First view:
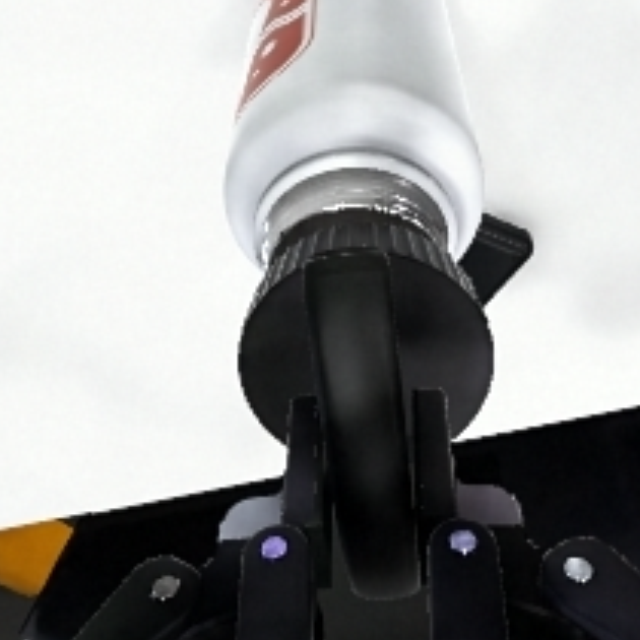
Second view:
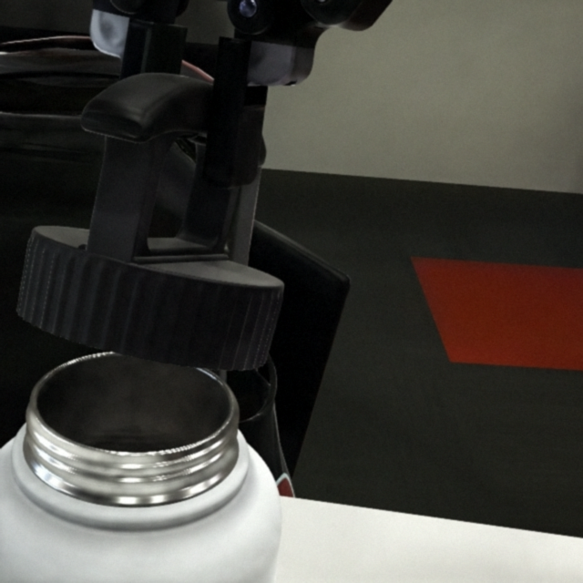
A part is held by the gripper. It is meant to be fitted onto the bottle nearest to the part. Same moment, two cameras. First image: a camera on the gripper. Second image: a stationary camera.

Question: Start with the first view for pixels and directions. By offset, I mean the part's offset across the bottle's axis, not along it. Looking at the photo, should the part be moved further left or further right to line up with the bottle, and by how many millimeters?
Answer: Further left, 2.4 mm
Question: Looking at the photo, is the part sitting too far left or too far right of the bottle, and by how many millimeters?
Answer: Too far right, 2.4 mm
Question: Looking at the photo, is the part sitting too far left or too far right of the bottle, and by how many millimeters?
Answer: Too far right, 2.4 mm
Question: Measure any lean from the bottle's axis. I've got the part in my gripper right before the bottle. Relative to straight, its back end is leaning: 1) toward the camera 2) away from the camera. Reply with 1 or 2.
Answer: 1
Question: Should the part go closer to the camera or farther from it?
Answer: Closer
